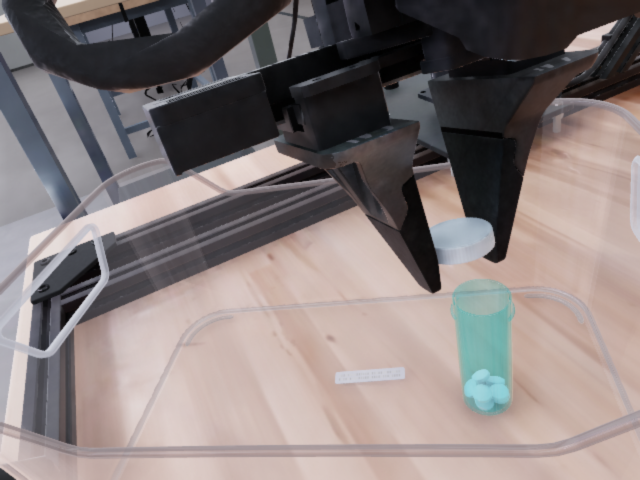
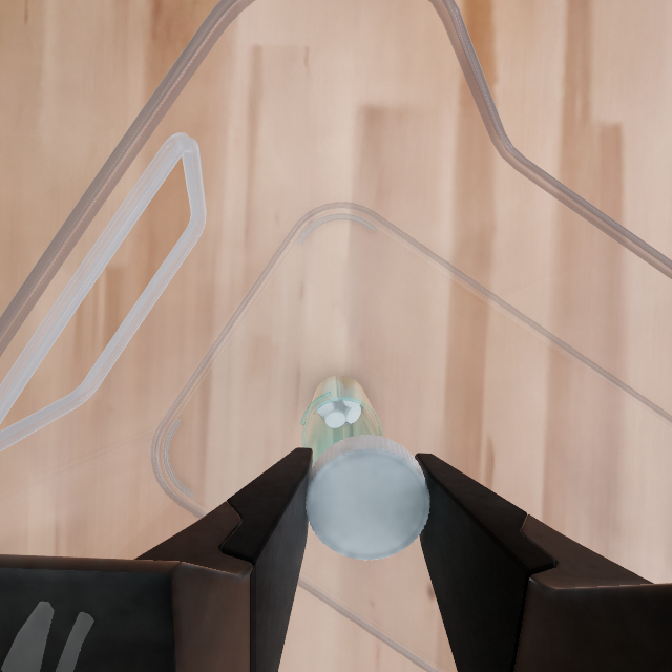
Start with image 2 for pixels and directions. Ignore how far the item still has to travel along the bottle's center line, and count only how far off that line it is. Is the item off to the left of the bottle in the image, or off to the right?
It's off to the right.
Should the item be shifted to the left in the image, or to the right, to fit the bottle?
It should be shifted to the left.
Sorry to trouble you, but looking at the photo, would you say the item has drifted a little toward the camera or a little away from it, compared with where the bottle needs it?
away
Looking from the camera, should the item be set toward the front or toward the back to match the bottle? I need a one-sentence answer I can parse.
It should be set toward the front.
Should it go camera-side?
Yes.
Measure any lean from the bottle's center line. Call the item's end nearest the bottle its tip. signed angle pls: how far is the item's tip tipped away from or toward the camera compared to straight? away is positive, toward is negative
-10°
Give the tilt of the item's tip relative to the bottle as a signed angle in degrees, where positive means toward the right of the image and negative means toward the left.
+2°
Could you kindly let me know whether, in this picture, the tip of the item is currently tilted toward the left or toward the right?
The tip is tilted toward the right.
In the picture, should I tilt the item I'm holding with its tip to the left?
Yes
